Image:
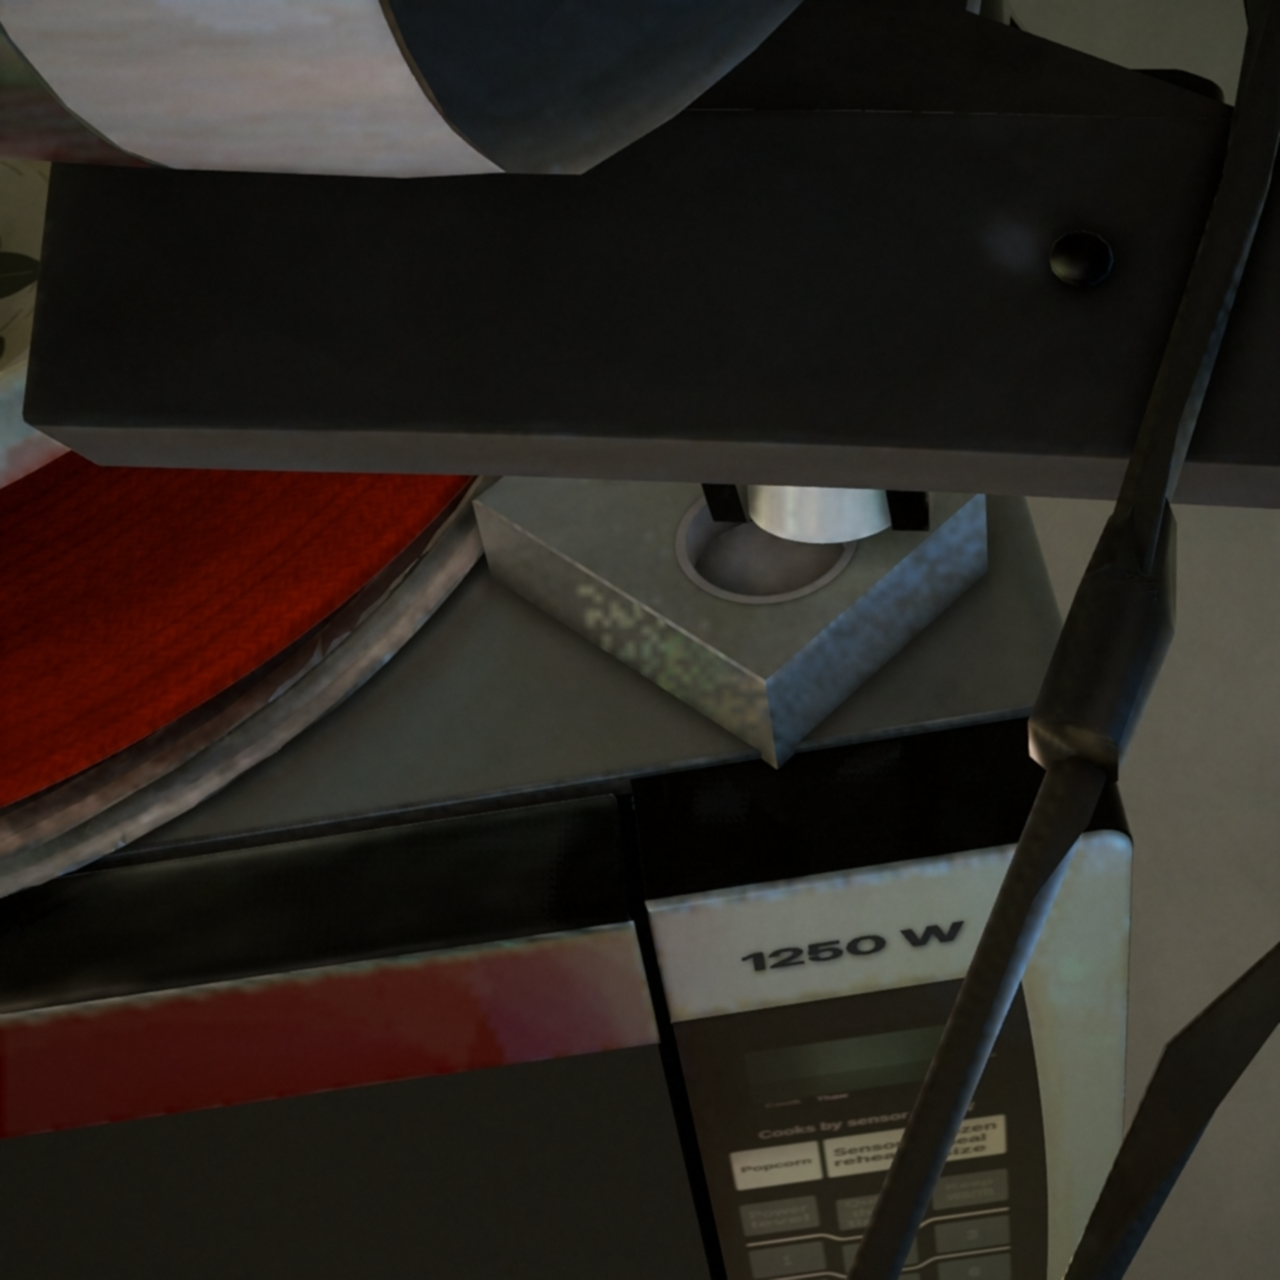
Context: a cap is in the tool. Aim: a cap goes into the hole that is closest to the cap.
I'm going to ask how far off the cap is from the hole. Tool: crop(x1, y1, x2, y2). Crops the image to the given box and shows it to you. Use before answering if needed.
crop(530, 220, 1050, 740)
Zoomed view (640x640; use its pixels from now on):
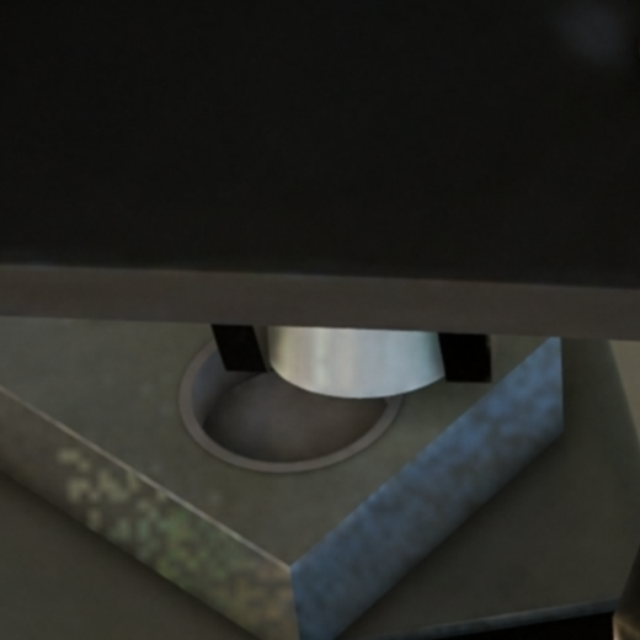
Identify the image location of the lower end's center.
[365, 352]
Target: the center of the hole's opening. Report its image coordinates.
[290, 389]
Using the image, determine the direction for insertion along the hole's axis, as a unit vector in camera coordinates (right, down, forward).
[0.13, 0.67, 0.73]
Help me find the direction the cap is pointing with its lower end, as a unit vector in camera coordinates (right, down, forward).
[0.07, 0.85, 0.53]
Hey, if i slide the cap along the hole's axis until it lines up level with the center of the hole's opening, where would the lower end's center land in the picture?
[369, 393]
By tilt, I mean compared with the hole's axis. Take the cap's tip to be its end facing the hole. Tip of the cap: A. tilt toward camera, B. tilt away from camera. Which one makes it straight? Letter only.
B
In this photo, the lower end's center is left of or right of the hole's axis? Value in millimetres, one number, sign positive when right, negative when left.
12
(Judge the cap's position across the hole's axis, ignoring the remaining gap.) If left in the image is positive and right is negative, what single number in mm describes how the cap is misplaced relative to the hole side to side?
-12 mm
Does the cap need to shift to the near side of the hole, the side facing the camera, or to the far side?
far
